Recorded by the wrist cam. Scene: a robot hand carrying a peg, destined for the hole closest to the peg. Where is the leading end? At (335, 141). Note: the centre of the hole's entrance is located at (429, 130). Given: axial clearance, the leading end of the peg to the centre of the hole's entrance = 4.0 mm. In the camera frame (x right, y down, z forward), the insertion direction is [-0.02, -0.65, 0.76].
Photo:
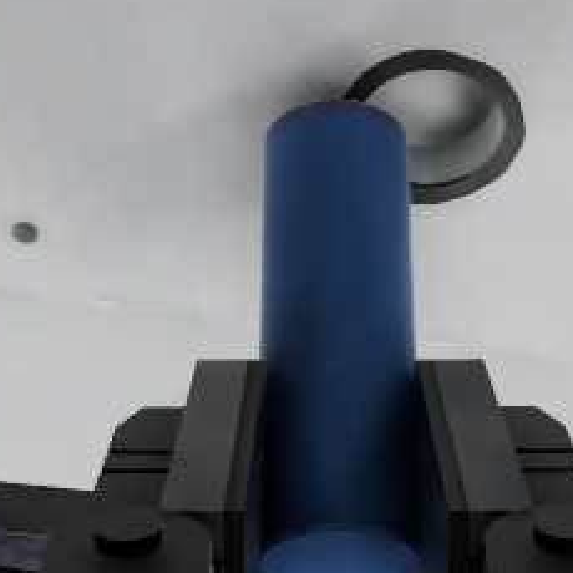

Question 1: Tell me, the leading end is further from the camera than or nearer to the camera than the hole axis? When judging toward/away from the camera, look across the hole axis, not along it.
Nearer

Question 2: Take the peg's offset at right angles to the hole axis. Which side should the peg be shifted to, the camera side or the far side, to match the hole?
The far side, 2.2 mm.

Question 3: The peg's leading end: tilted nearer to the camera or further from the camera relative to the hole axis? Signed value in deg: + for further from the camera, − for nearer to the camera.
-15

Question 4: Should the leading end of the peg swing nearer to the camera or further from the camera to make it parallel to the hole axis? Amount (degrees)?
15° further

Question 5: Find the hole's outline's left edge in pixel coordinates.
(354, 133)

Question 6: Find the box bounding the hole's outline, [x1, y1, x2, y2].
[354, 69, 504, 188]

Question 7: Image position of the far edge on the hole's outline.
(430, 188)

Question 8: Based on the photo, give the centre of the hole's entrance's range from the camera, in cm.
18.3 cm

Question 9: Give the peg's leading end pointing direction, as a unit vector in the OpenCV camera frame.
[-0.02, -0.83, 0.56]

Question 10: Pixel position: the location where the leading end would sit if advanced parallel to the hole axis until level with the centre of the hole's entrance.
(335, 119)

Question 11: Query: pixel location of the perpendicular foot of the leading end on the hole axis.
(431, 152)

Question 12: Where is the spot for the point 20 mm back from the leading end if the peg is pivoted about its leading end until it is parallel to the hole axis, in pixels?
(336, 261)
